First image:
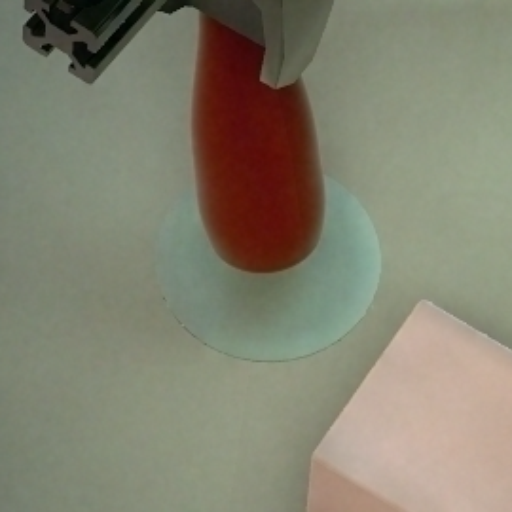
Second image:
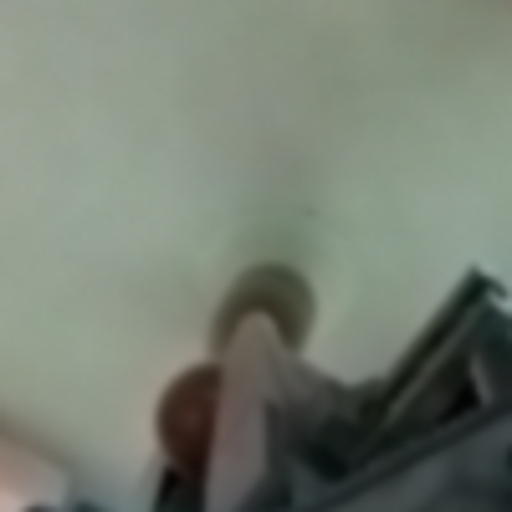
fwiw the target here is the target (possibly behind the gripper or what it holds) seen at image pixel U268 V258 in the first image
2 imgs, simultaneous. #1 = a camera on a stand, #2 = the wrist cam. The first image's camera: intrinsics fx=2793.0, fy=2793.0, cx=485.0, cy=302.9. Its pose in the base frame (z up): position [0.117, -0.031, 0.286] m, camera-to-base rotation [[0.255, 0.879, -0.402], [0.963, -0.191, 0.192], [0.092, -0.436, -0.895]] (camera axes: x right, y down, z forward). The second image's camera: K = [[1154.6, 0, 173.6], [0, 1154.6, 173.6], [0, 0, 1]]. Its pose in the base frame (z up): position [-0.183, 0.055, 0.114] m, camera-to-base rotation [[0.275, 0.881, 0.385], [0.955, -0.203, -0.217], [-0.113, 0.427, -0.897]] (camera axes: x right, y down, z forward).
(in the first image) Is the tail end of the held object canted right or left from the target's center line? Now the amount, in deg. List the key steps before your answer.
Leading end at (266, 233)
30 mm back along its center line: (248, 89)
If it were straight, that would be at (270, 134)
The difference has a component of 25.0 px left
At about 7.19 px/mm, that's 25.0 / 7.19 = 3.5 mm
Its tail end leans asin(3.5 / 30) = 7° that way, so its leading end points right
So: Left, 7°
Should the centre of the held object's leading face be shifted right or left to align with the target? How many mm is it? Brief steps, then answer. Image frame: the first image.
Leading end at (266, 233), target at (268, 258)
Gap along the axis ≈ 8.0 mm
Pushed straight on, it lands at (264, 257)
Its miss has a component of 3.7 px left
Scale that way ≈ 6.64 px/mm
Offset = 3.7 / 6.64 = 0.6 mm
So: Right, 0.6 mm
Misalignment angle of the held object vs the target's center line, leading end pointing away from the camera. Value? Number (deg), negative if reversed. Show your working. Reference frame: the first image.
Leading end at (266, 233)
30 mm back along its center line: (248, 89)
If it were straight, that would be at (270, 134)
The difference has a component of 47.3 px away from the camera
At about 6.23 px/mm, that's 47.3 / 6.23 = 7.6 mm
Its tail end leans asin(7.6 / 30) = 15° that way, so its leading end points toward the camera
So: -15
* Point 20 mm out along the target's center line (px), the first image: (271, 195)
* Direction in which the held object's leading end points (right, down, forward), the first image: [0.02, 0.65, 0.76]
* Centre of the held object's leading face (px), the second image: (273, 301)
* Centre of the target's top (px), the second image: (277, 281)
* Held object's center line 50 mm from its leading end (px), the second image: (228, 390)
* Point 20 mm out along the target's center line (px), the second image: (274, 334)
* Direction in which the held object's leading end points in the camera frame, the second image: [0.23, -0.18, 0.96]
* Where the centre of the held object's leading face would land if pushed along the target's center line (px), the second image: (275, 280)
